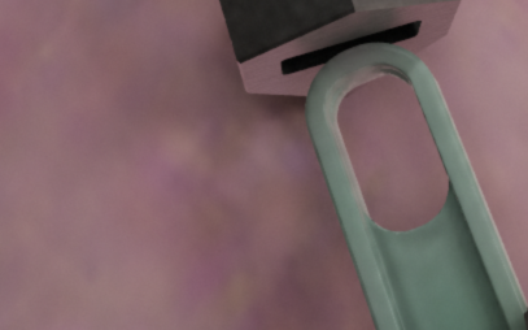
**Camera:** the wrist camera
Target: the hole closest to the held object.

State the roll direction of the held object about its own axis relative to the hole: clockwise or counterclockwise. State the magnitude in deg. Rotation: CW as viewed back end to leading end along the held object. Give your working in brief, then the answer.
Across its leading end, its midline runs from [320, 67] to [387, 39]
Matched to the hole, that would run from [319, 65] to [388, 41]
So it's rolled about 13° counterclockwise
So: 13° counterclockwise

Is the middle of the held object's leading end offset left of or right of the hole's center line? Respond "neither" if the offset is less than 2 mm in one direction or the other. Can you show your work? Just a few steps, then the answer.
Leading end at [354, 53], hole at [351, 48]
Gap along the axis ≈ 0.8 mm
Pushed straight in, it lands at [352, 48]
Its miss has a component of 1.0 px right
Scale that way ≈ 6.39 px/mm
Offset = 1.0 / 6.39 = 0.2 mm
So: neither

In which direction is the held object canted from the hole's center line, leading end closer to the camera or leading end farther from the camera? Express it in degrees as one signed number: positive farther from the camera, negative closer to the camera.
3

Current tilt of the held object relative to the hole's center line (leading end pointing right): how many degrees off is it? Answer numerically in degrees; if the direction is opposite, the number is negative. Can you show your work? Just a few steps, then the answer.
Leading end at [354, 53]
30 mm back along its center line: [421, 233]
If it were straight, that would be at [413, 237]
The difference has a component of 9.3 px right
At about 6.68 px/mm, that's 9.3 / 6.68 = 1.4 mm
Its back end leans asin(1.4 / 30) = 3° that way, so its leading end points left
So: -3

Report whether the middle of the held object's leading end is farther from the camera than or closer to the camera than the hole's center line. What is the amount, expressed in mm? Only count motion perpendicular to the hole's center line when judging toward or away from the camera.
0.7 mm farther

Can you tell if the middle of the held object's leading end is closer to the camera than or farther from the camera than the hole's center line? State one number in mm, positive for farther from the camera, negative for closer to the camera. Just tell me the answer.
0.7

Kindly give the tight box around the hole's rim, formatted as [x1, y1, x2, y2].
[280, 19, 422, 76]

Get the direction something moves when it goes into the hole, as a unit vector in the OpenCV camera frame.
[-0.32, -0.92, 0.23]

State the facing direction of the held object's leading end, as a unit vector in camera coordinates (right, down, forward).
[-0.36, -0.89, 0.28]

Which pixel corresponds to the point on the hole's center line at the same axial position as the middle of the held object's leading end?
[352, 52]

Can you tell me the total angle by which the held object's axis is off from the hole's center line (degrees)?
4
